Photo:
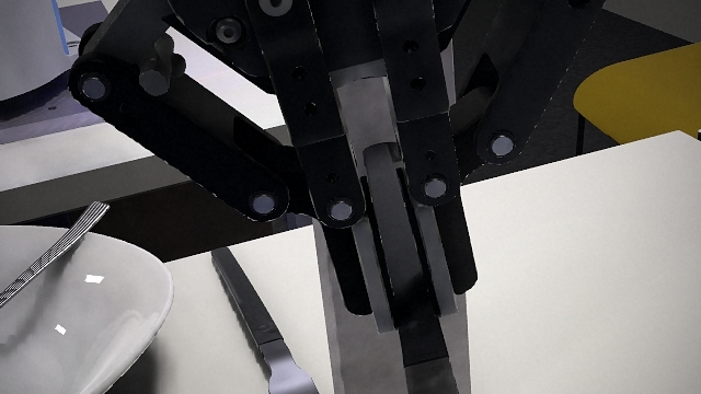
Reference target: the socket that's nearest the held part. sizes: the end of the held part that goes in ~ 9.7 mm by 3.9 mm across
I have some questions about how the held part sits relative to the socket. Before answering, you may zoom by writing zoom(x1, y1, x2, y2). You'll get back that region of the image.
zoom(320, 110, 430, 220)
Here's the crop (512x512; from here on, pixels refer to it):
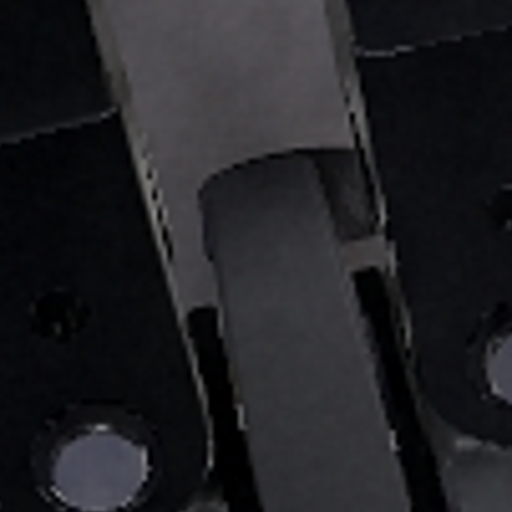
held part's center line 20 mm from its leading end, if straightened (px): [327, 279]

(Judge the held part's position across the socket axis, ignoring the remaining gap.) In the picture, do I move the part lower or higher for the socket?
Move it lower in the picture.

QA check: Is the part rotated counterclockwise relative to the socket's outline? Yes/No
Yes

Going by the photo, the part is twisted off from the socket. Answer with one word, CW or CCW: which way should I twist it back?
CW

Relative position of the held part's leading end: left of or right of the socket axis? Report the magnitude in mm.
3.2 mm left

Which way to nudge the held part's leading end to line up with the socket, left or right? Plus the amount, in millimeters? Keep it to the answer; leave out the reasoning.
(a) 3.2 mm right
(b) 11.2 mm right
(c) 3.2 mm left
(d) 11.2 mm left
a
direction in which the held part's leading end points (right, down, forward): [-0.09, -0.53, 0.84]
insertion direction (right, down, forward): [-0.22, -0.41, 0.89]

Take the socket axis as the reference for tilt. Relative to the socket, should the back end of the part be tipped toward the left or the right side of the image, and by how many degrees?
Toward the right side, 7 degrees

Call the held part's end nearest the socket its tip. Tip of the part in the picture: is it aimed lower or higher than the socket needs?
higher
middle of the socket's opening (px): [291, 201]
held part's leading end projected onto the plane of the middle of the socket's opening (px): [250, 165]
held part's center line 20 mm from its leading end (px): [290, 315]
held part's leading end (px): [258, 176]
